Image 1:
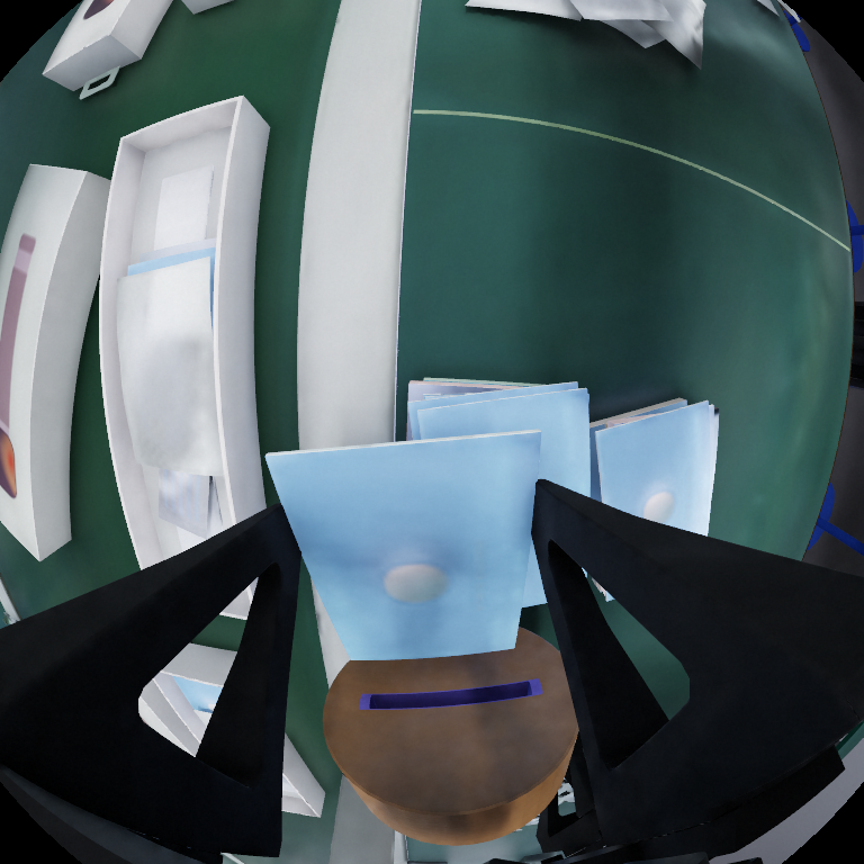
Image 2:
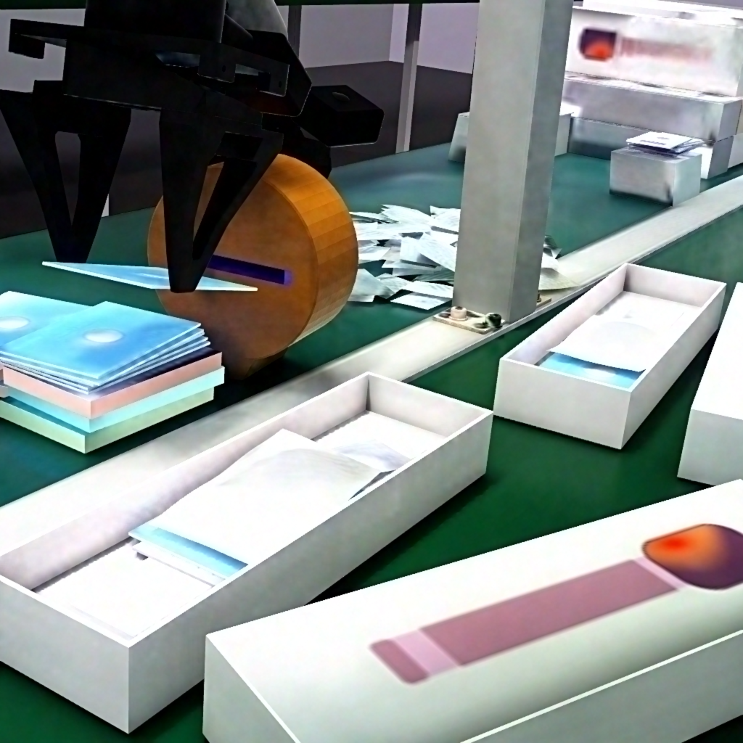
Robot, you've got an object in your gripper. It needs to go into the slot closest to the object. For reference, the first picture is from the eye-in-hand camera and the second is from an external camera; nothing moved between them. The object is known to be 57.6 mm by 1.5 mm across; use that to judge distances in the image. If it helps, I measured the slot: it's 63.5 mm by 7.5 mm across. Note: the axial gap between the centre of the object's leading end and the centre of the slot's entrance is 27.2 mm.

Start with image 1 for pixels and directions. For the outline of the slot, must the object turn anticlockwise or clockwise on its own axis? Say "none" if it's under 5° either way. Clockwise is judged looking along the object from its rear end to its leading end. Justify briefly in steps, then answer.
Across its leading end, its midline runs from (350, 659) to (514, 646)
Matched to the slot, that would run from (351, 657) to (514, 648)
So it's rolled about 1° anticlockwise
Answer: none

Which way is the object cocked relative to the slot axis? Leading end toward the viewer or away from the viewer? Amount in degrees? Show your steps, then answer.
If it were straight, the object would be seen about 43° from end-on
It's seen about 28° from end-on
Its rear end leans 43 - 28 = 15° toward the viewer, so its leading end points away from the viewer
Answer: away, 15°
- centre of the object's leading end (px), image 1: (432, 656)
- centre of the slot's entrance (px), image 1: (450, 698)
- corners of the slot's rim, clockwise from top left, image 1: (371, 694), (529, 680), (532, 694), (368, 708)
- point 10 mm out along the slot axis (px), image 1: (447, 683)
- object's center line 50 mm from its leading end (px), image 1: (417, 565)
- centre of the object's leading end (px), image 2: (207, 279)
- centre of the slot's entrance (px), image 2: (229, 265)
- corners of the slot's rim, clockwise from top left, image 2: (177, 247), (284, 270), (284, 284), (177, 260)
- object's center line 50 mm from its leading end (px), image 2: (146, 276)
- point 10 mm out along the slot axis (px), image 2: (219, 269)
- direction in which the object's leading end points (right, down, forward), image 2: [0.42, -0.05, 0.91]
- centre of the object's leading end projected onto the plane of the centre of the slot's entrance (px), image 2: (236, 266)
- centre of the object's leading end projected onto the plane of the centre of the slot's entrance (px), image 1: (440, 699)

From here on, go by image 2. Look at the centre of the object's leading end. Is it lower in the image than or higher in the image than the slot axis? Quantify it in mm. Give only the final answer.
lower, 1.8 mm
